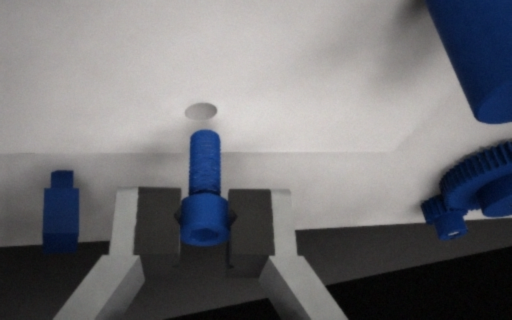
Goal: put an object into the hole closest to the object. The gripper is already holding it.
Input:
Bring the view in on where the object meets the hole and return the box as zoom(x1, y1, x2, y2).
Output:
zoom(100, 50, 300, 250)
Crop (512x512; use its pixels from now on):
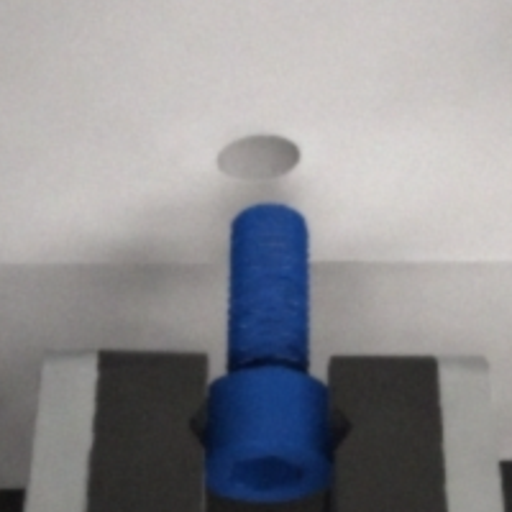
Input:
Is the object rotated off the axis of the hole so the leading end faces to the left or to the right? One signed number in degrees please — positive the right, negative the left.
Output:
7
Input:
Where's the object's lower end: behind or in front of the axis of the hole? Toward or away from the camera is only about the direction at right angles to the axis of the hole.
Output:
in front
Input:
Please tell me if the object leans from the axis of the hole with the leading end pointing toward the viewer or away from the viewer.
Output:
away
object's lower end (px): (269, 227)
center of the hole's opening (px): (258, 160)
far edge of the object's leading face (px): (272, 249)
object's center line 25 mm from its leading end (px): (267, 443)
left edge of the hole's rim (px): (217, 165)
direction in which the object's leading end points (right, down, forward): [-0.05, -0.83, 0.56]
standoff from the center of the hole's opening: 10.4 mm
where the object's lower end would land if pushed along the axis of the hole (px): (259, 144)
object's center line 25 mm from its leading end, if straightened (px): (299, 451)
